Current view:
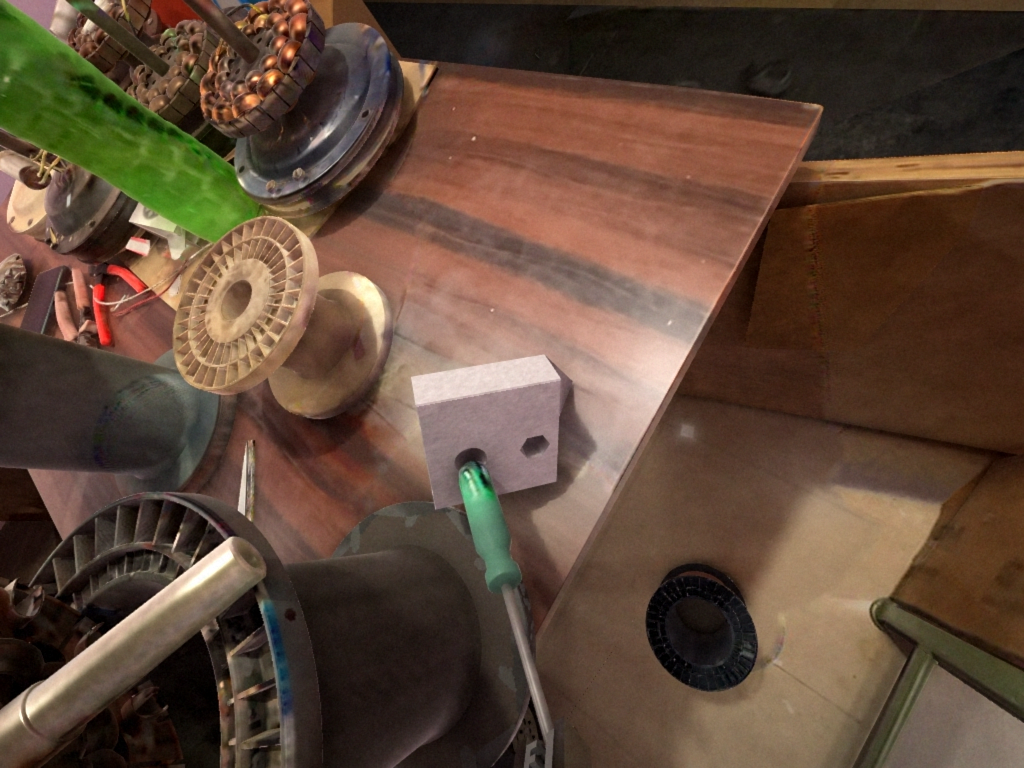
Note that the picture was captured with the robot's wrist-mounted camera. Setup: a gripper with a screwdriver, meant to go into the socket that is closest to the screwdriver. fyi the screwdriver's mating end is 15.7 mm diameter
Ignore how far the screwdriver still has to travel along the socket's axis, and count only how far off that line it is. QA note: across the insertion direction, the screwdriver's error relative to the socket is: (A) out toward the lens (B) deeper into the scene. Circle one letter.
B

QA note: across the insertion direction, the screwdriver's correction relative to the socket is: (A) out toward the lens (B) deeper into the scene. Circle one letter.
A
